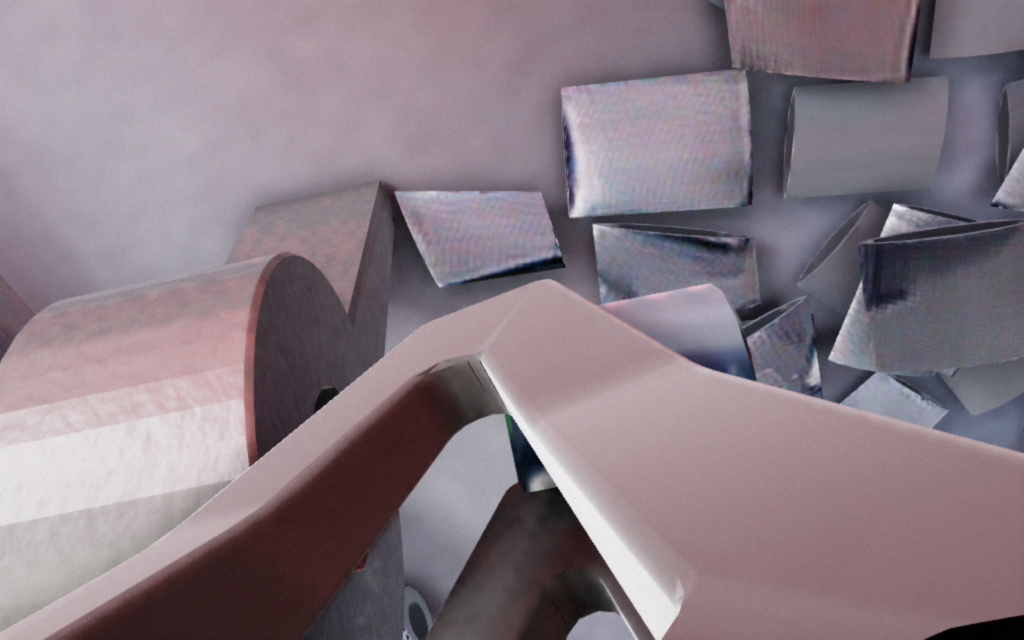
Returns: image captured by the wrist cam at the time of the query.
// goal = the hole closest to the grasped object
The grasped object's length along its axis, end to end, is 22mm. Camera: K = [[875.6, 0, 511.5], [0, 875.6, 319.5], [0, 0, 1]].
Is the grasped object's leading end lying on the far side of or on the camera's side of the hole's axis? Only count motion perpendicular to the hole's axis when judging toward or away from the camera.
camera's side

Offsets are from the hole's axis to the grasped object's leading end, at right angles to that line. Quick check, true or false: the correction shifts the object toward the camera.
False

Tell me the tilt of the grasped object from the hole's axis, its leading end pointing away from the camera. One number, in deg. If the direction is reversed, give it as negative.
-4.6

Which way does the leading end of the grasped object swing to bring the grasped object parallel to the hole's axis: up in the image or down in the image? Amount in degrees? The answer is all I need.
0.3 degrees up

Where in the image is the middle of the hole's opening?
(344, 477)

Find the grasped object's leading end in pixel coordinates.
(503, 410)

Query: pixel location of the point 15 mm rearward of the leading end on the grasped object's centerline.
(658, 378)

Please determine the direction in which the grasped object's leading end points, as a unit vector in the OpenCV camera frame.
[-0.98, 0.20, -0.03]

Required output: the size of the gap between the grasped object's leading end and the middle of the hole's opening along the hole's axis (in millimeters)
18.3

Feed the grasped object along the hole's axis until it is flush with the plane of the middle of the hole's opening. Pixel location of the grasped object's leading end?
(316, 447)
